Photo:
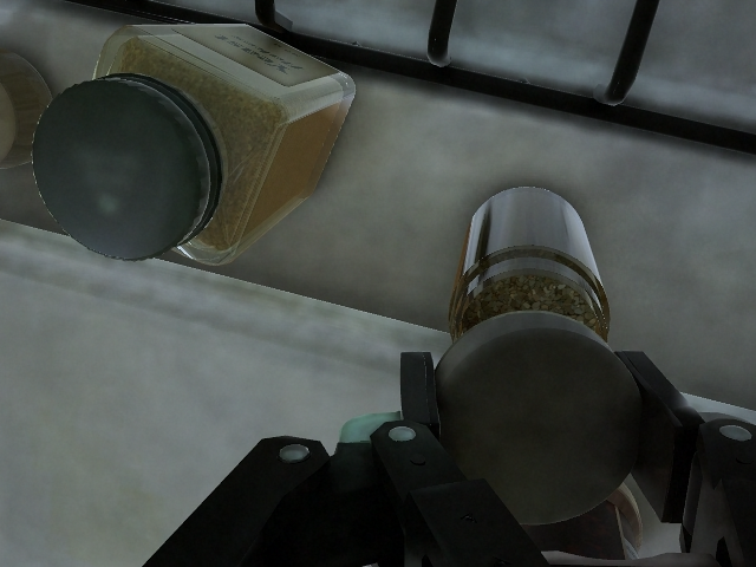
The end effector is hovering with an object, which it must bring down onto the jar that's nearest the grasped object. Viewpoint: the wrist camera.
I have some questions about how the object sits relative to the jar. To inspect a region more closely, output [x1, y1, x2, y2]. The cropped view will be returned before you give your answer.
[420, 230, 740, 550]
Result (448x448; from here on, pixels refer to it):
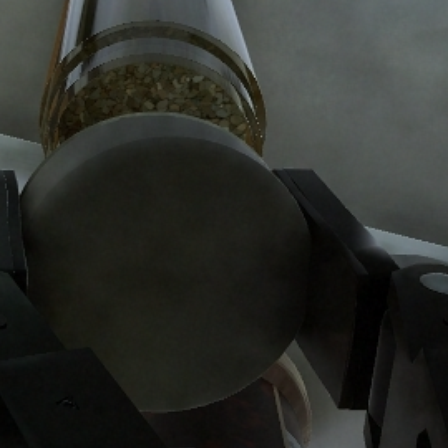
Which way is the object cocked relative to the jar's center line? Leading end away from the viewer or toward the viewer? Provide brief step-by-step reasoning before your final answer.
Leading end at (147, 244)
10 mm back along its center line: (160, 271)
If it were straight, that would be at (148, 278)
The difference has a component of 6.0 px toward the viewer
At about 5.69 px/mm, that's 6.0 / 5.69 = 1.1 mm
Its back end leans asin(1.1 / 10) = 6° that way, so its leading end points away from the viewer
Answer: away
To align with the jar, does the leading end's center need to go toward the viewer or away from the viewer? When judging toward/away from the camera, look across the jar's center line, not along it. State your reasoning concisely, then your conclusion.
Leading end at (147, 244), jar at (151, 154)
Gap along the axis ≈ 24.4 mm
Pushed straight on, it lands at (146, 178)
Its miss has a component of 23.4 px away from the viewer
Scale that way ≈ 4.91 px/mm
Offset = 23.4 / 4.91 = 4.8 mm
Answer: toward
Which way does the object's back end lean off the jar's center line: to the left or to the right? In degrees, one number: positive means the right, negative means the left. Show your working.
Leading end at (147, 244)
10 mm back along its center line: (160, 271)
If it were straight, that would be at (148, 278)
The difference has a component of 12.4 px to the right
At about 6.73 px/mm, that's 12.4 / 6.73 = 1.8 mm
Its back end leans asin(1.8 / 10) = 10° that way, so its leading end points to the left
Answer: +10
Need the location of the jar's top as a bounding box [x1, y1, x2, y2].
[43, 53, 263, 248]
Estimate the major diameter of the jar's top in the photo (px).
220 px
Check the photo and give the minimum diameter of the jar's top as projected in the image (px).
192 px
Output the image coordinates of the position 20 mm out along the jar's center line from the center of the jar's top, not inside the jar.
(152, 205)
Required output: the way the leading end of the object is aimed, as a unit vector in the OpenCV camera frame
[0.01, -0.23, 0.97]
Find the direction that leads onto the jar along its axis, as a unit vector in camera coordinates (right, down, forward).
[0.18, -0.35, 0.92]
